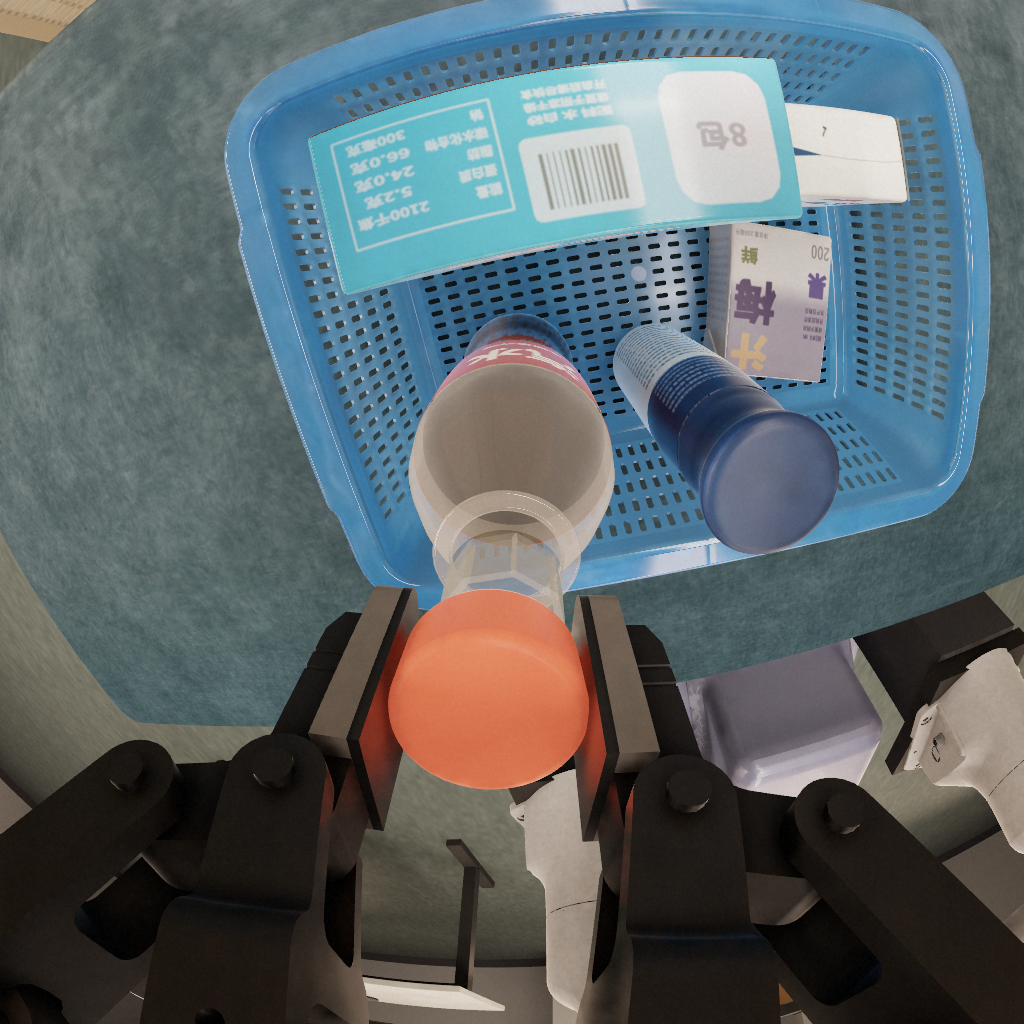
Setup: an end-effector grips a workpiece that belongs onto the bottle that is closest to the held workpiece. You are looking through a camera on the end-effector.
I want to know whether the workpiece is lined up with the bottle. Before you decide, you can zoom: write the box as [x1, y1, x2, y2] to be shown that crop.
[320, 470, 580, 730]
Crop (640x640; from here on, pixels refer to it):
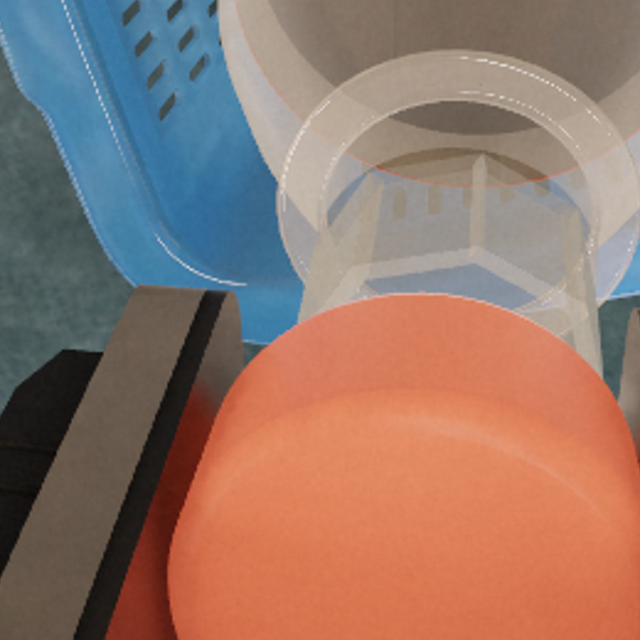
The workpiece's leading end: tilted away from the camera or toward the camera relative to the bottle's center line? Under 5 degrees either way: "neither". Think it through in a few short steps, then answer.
If it were straight, the workpiece would be seen about 46° from end-on
It's seen about 31° from end-on
Its back end leans 46 - 31 = 15° toward the camera, so its leading end points away from the camera
Final answer: away
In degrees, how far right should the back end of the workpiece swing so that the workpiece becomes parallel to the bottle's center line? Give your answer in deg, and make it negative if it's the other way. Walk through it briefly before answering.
Leading end at [421, 478]
10 mm back along its center line: [417, 560]
If it were straight, that would be at [413, 589]
The difference has a component of 2.0 px right
At about 16.0 px/mm, that's 2.0 / 16.0 = 0.1 mm
Its back end leans asin(0.1 / 10) = 1° that way, so its leading end points left
Final answer: -1
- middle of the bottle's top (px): [450, 373]
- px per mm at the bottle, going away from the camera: 9.9
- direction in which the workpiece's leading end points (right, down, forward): [-0.01, -0.25, 0.97]
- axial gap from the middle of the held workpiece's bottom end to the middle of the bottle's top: 11.3 mm
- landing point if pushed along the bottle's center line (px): [430, 372]
